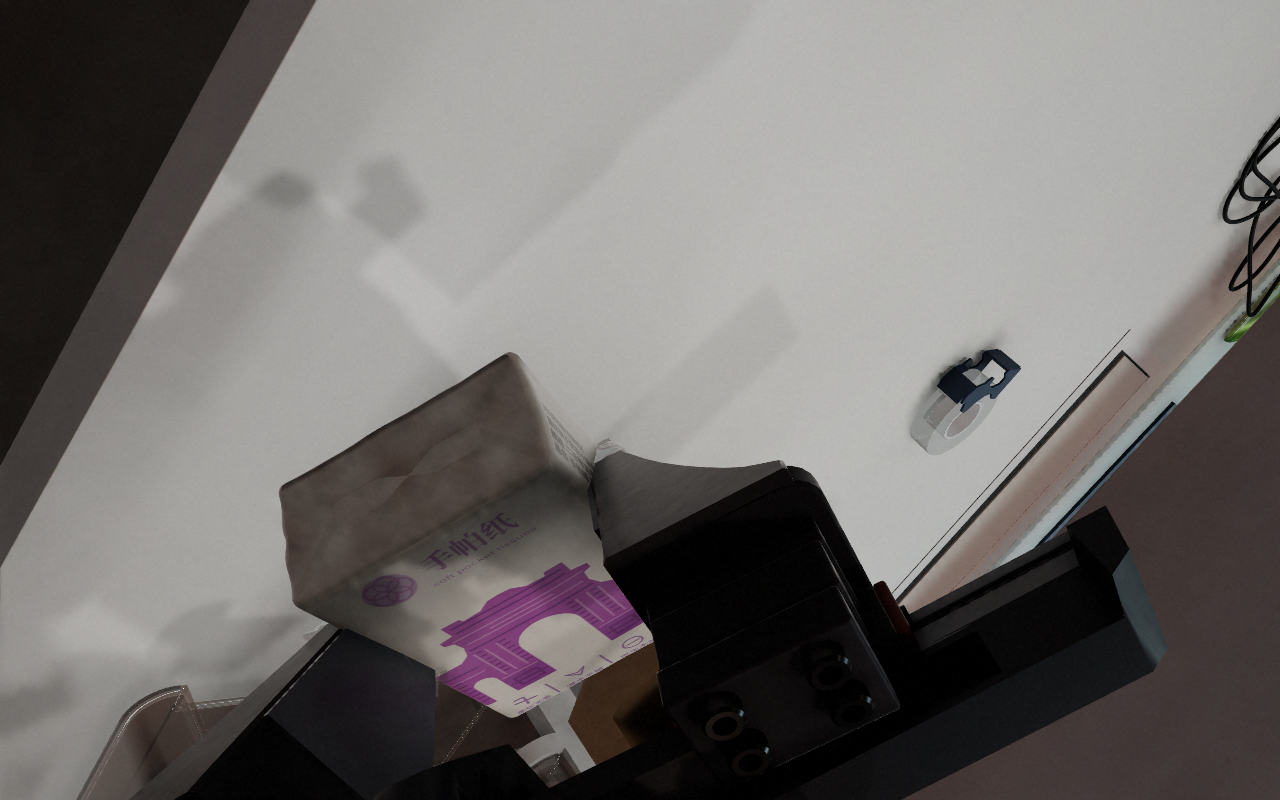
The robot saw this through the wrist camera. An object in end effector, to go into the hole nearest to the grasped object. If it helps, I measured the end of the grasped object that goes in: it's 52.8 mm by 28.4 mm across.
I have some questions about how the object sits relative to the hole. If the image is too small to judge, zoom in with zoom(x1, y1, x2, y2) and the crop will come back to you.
zoom(320, 150, 970, 800)
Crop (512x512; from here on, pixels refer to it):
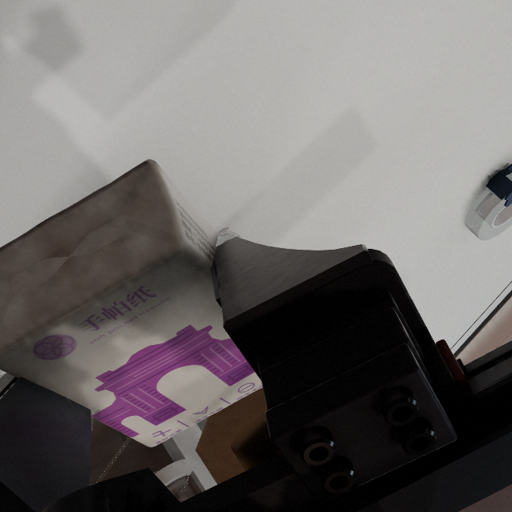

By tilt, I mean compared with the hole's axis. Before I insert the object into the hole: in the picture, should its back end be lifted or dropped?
Dropped

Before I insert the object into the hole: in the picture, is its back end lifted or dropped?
Lifted

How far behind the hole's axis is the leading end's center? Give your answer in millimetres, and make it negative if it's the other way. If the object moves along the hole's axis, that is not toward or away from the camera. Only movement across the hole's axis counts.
-5.5

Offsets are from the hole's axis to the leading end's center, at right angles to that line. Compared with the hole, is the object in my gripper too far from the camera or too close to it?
It's too close to the camera.

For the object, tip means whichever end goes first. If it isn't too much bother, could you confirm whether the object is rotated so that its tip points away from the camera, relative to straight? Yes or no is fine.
No

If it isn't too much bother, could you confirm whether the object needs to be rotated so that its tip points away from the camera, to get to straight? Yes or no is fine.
Yes

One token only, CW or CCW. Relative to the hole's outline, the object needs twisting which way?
CCW

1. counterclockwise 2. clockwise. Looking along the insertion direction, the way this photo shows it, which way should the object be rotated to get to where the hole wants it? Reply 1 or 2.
1

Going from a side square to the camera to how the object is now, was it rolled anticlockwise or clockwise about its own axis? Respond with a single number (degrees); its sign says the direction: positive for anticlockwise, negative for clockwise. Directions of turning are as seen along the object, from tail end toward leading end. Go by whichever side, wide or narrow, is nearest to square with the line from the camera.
-29
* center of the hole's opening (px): (297, 429)
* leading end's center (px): (213, 370)
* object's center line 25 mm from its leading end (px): (174, 339)
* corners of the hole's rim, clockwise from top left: (228, 445), (324, 356), (370, 412), (268, 504)
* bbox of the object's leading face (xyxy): [128, 291, 306, 452]
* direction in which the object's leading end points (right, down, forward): [0.39, 0.50, 0.77]
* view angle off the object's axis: 32°
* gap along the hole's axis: 94.9 mm
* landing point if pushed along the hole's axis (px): (314, 422)
